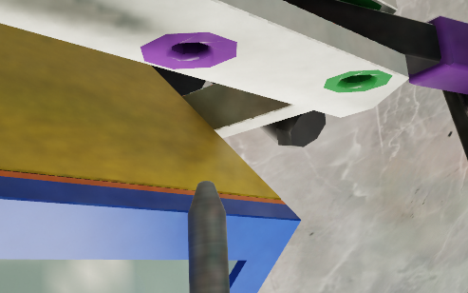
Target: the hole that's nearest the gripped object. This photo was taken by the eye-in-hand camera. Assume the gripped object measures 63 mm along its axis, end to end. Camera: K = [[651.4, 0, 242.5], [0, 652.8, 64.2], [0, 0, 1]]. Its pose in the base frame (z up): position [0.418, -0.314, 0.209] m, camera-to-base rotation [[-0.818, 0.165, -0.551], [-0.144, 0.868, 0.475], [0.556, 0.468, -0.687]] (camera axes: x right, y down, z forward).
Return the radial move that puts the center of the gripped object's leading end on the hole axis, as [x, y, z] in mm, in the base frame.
[-0.9, 4.7, -3.8]
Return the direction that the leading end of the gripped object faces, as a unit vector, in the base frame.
[-0.33, -0.59, -0.74]
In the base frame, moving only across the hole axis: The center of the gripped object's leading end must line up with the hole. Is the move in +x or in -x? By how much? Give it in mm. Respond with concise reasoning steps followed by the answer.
Move right ≈ -1.7 mm, along [-0.86, -0.15, 0.48]
Move away from the camera ≈ 5.9 mm, along [-0.41, 0.76, -0.50]
x: -1.7 × -0.86 + 5.9 × -0.41 = -1.0 mm
So: -x, 1.0 mm
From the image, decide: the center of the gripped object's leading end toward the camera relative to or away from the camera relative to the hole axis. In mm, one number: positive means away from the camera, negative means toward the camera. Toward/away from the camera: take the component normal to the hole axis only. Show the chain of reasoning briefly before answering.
Leading end at (205, 182), hole at (189, 51)
Gap along the axis ≈ 24.7 mm
Pushed straight in, it lands at (199, 38)
Its miss has a component of 12.9 px toward the camera
Scale that way ≈ 2.19 px/mm
Offset = 12.9 / 2.19 = 5.9 mm
So: -5.9
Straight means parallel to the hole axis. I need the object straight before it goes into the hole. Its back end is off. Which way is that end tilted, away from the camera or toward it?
Toward the camera.
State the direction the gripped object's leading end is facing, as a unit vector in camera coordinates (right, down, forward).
[-0.06, -0.91, 0.40]
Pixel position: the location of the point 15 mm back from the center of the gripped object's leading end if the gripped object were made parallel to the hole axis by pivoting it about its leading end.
(210, 281)
